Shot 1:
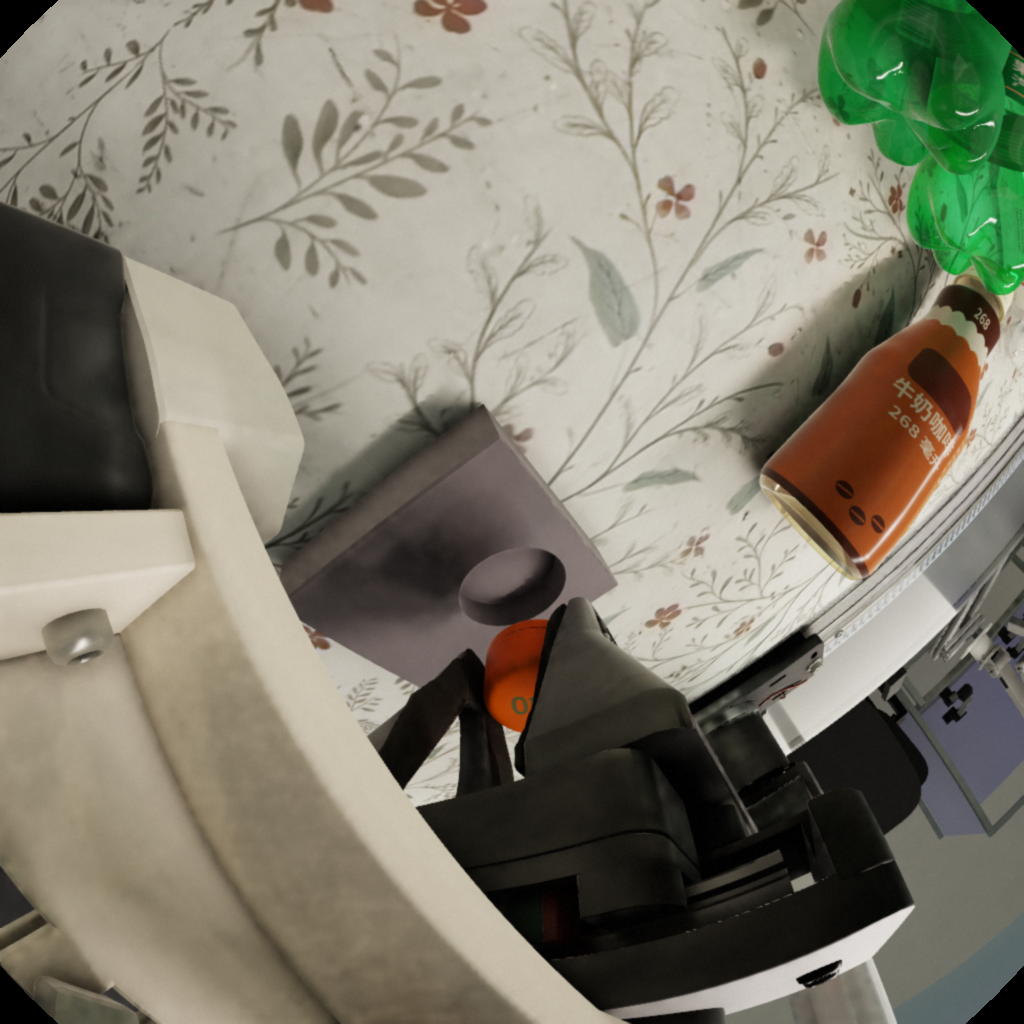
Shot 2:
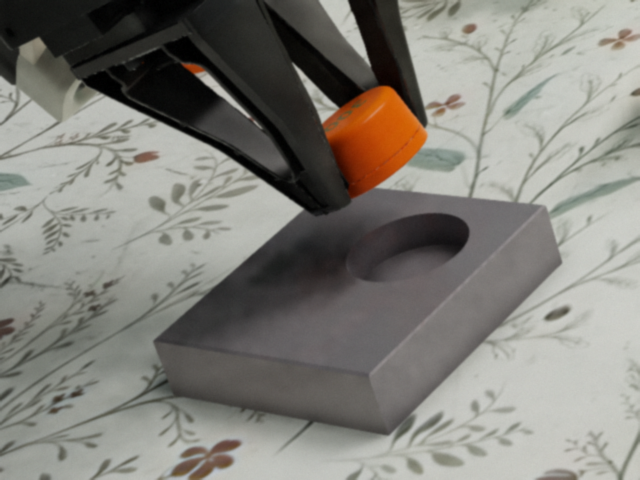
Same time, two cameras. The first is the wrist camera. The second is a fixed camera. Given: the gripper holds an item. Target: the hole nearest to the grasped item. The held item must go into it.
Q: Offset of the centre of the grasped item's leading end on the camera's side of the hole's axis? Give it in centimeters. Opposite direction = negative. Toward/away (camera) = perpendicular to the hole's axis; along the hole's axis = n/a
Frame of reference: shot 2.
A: 0.21
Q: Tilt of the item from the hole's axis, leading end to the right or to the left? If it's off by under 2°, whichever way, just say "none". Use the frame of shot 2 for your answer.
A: Right
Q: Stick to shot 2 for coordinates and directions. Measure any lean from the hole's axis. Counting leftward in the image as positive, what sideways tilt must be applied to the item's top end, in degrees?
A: -19°
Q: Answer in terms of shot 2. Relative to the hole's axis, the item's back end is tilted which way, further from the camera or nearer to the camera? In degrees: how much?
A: Further, 12°
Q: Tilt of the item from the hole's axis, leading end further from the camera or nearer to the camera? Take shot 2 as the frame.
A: Nearer
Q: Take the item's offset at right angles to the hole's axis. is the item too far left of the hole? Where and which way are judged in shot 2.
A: no
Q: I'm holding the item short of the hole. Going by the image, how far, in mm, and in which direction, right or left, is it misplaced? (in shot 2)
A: 0.6 mm, right
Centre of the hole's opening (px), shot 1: [513, 589]
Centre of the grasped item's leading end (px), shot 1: [538, 660]
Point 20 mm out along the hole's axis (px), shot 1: [530, 636]
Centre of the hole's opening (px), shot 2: [407, 246]
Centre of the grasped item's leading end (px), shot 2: [383, 165]
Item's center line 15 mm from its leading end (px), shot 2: [351, 123]
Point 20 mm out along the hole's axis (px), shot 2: [387, 186]
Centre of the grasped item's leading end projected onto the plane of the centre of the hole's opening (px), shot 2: [410, 249]
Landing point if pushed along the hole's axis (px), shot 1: [513, 594]
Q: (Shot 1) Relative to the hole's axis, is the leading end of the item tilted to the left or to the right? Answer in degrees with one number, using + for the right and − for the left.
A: 12
